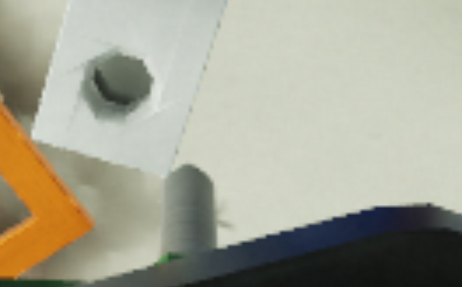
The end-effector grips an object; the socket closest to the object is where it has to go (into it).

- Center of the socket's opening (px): (122, 86)
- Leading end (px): (188, 170)
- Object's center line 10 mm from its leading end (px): (188, 213)
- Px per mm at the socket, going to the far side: 7.8
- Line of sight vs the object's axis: 27 degrees
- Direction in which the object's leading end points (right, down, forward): [0.00, -0.48, 0.88]
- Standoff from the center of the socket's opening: 13.0 mm
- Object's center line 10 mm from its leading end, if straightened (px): (188, 206)
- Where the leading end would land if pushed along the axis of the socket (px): (187, 130)

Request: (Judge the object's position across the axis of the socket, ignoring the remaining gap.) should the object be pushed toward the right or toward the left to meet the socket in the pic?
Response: toward the left

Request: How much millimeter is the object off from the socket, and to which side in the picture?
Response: 8.4 mm to the right

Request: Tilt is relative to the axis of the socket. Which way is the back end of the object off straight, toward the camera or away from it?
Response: Away from the camera, by 5°.

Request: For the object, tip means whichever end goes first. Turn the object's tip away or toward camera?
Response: away

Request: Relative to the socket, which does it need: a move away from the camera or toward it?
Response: toward

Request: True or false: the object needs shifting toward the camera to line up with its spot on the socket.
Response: True
